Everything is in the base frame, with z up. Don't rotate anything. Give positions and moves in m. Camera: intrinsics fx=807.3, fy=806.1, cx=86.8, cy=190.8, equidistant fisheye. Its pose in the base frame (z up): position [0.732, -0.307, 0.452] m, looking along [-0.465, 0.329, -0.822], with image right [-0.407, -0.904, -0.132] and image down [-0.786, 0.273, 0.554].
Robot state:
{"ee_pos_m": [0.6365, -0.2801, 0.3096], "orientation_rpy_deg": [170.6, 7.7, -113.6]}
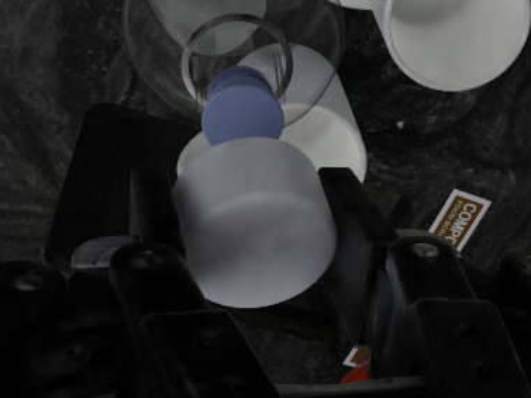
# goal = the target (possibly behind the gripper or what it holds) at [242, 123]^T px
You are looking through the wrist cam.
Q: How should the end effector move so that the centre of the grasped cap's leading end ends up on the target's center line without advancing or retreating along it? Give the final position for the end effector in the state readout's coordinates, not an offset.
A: [0.6346, -0.2800, 0.3096]

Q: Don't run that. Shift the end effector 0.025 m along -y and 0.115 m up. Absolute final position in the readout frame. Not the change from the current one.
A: [0.6365, -0.3051, 0.4246]
